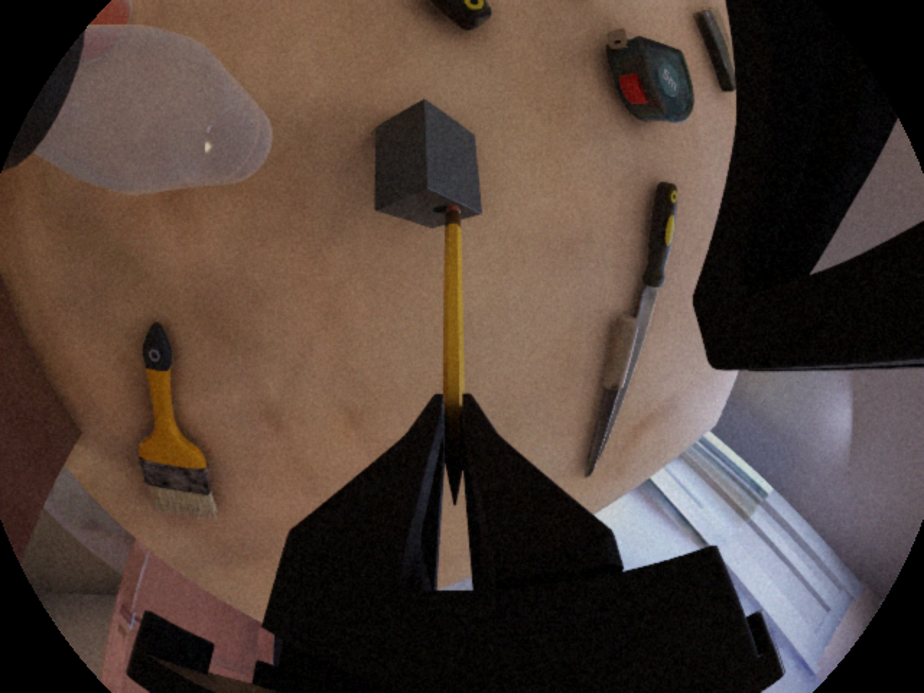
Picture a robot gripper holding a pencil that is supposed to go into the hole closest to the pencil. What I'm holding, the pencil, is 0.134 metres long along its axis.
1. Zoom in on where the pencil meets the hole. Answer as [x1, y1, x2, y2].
[390, 160, 540, 310]
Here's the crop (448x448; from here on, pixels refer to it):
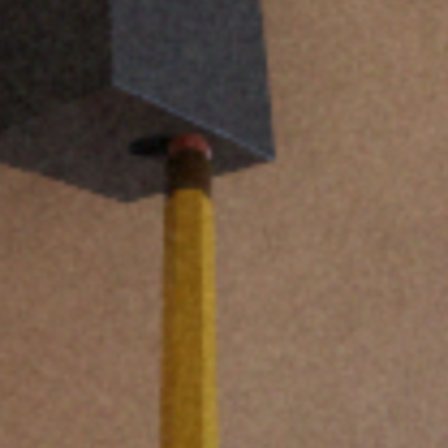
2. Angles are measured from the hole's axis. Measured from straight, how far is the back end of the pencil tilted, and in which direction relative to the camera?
27°, toward the camera
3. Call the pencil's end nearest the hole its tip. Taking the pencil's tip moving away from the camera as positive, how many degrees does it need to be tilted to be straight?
-27°
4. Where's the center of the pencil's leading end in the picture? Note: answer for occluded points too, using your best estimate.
(188, 147)
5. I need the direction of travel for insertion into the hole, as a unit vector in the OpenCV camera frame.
[-0.07, -1.00, -0.02]
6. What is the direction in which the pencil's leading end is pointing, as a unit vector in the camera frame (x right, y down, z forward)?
[-0.02, -0.91, 0.42]
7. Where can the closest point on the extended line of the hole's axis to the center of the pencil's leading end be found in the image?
(157, 168)
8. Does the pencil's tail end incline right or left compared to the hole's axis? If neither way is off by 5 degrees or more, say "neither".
neither
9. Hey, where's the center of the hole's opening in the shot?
(156, 146)
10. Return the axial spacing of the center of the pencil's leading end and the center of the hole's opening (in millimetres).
4.2 mm
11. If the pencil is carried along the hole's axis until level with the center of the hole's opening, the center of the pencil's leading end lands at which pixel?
(187, 124)
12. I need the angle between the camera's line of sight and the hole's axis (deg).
68 degrees
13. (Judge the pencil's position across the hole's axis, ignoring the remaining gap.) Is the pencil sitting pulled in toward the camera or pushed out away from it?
Pulled in toward the camera, 9.3 mm.
